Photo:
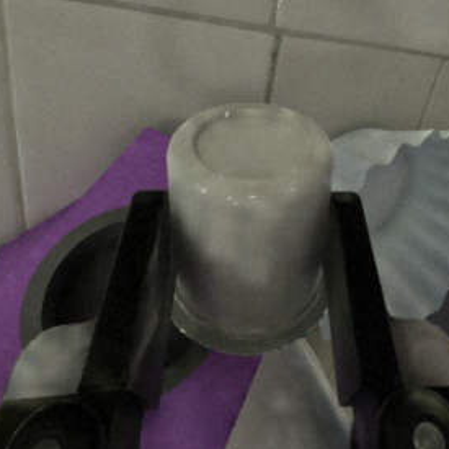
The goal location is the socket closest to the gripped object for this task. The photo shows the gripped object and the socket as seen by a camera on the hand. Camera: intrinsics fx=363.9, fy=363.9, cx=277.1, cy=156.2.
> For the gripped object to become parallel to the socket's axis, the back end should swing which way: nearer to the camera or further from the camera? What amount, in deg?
Nearer, 15.8°
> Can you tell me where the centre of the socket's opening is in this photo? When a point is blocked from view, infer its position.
[131, 291]
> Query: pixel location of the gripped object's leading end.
[248, 266]
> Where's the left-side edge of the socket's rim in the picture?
[40, 311]
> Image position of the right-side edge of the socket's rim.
[212, 273]
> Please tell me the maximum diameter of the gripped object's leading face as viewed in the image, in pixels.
175 px
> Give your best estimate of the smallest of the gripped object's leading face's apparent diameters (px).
151 px
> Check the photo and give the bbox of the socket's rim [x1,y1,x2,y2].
[41, 218, 213, 384]
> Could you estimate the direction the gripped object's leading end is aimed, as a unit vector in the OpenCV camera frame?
[-0.07, 0.78, 0.62]
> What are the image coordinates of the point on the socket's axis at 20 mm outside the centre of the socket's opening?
[119, 269]
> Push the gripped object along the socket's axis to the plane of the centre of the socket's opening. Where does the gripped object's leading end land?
[243, 286]
